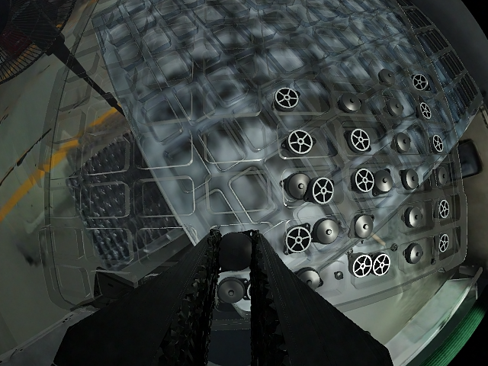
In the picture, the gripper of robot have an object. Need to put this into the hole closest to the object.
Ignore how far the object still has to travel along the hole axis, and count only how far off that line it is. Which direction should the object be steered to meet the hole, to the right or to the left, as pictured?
It should be steered to the right.

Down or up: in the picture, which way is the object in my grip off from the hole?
up

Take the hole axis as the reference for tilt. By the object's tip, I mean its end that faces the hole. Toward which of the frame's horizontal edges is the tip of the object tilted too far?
Toward the bottom edge

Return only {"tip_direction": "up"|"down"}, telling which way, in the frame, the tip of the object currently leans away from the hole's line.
{"tip_direction": "down"}
